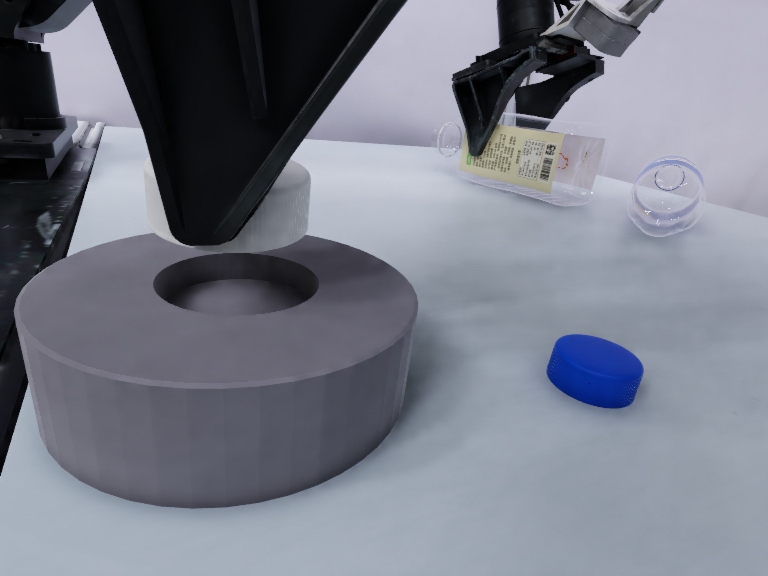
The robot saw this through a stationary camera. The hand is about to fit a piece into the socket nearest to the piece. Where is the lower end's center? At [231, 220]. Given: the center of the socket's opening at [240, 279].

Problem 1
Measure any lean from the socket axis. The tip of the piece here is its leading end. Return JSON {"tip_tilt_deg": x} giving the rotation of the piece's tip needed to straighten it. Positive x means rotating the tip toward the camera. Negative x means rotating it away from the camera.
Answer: {"tip_tilt_deg": 6}

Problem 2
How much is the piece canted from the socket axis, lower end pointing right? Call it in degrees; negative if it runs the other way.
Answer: -1
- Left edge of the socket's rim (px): [153, 279]
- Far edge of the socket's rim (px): [239, 252]
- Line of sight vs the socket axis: 67°
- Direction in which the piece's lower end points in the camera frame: [-0.15, 0.87, 0.47]
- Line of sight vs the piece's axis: 68°
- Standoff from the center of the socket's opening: 18 mm
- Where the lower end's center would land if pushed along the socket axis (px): [232, 279]
